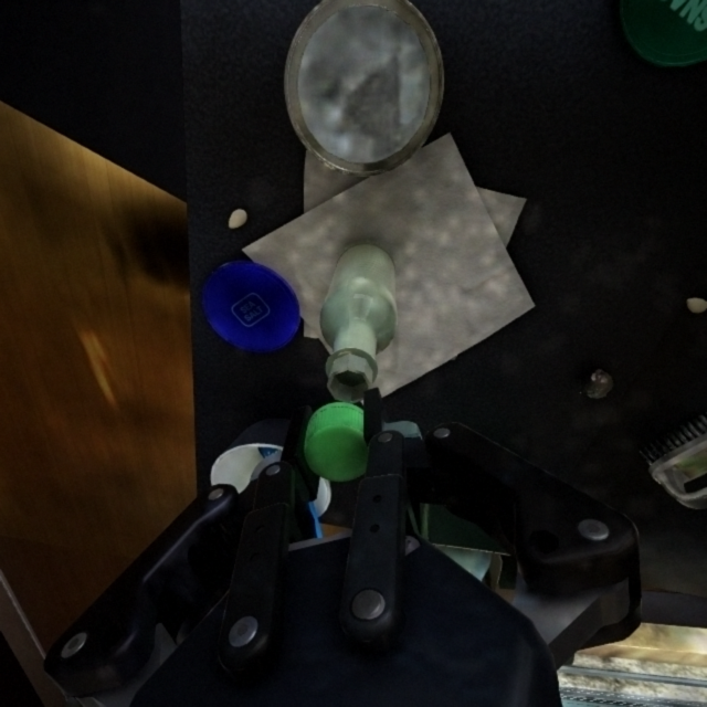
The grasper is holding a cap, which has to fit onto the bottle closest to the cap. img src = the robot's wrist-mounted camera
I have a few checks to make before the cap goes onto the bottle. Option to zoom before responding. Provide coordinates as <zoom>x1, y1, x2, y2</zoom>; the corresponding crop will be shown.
<zoom>270, 300, 450, 480</zoom>
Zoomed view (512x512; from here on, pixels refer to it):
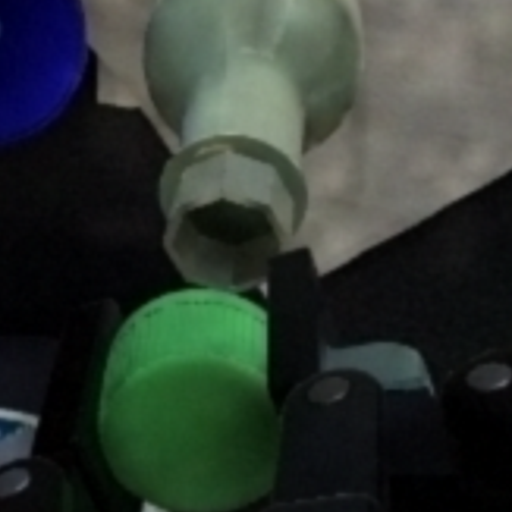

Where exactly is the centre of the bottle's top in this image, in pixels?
(226, 244)

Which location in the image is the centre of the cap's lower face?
(201, 371)

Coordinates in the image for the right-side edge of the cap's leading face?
(293, 383)

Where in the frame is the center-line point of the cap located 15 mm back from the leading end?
(198, 434)

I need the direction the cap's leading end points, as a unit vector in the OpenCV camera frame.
[-0.01, -0.37, 0.93]

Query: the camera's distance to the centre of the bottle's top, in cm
19.5 cm

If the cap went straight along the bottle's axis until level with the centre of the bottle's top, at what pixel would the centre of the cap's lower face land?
(224, 230)

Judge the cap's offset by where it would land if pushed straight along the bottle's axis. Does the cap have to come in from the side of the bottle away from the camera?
No

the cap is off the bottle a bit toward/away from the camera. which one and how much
toward, 3 mm

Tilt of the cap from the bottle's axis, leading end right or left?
left

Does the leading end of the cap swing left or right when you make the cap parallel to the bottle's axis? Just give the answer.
right

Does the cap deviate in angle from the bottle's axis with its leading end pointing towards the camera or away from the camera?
away
